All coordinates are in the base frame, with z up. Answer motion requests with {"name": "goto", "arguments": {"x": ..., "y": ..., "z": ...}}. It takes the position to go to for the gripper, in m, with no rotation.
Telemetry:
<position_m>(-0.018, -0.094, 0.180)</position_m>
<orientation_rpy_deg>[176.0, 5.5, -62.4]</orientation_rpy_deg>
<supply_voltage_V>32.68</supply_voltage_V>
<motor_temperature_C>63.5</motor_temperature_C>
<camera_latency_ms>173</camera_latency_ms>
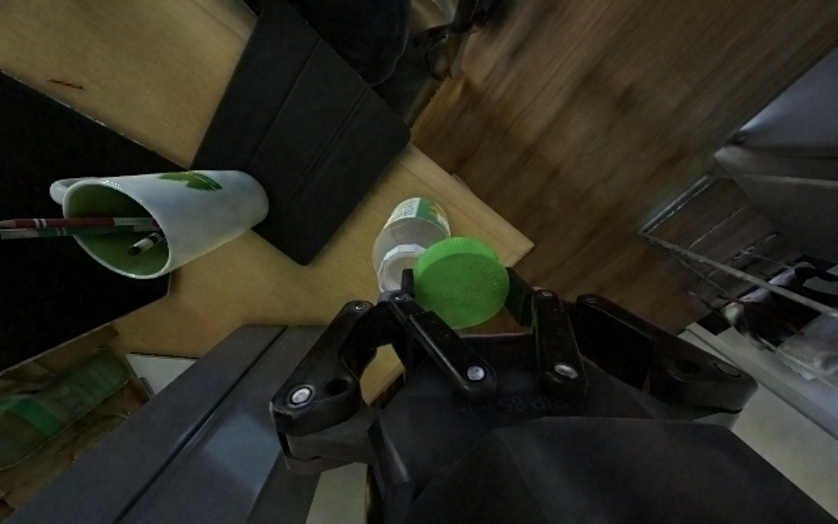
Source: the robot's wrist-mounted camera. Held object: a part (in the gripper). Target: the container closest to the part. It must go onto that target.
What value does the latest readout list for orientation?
[176.0, 5.5, -62.4]

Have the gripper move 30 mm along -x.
{"name": "goto", "arguments": {"x": -0.048, "y": -0.094, "z": 0.180}}
